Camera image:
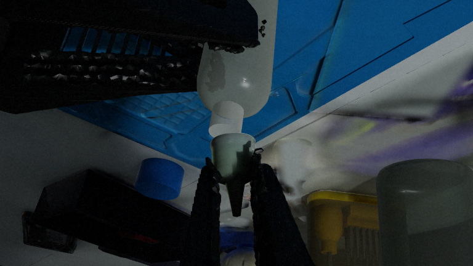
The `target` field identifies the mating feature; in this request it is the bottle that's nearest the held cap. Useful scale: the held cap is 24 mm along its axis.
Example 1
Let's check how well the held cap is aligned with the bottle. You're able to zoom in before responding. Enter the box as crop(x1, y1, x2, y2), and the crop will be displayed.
crop(160, 100, 300, 240)
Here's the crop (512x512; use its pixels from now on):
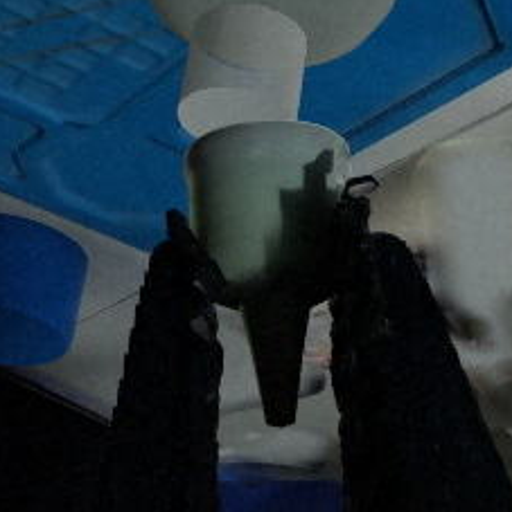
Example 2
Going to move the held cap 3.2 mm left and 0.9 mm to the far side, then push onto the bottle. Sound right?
Not yet. Tilt the held cap's rear end 10.3 deg left and 4.6 deg to the near side, pivoting on its leading end. Then make that move, and slide it straight on.
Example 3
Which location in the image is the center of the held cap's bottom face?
(266, 157)
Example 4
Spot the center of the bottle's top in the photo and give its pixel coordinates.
(236, 120)
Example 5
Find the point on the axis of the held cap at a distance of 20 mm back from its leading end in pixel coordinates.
(279, 376)
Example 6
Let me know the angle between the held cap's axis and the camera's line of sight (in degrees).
64.4 deg
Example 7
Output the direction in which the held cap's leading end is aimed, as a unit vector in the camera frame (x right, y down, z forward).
[-0.06, -0.89, 0.45]
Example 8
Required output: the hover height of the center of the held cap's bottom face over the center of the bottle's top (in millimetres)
3.9 mm
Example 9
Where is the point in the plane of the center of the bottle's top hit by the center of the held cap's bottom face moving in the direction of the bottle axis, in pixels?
(271, 120)
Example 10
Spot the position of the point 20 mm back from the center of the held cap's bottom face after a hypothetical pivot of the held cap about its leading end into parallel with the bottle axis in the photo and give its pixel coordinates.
(237, 367)
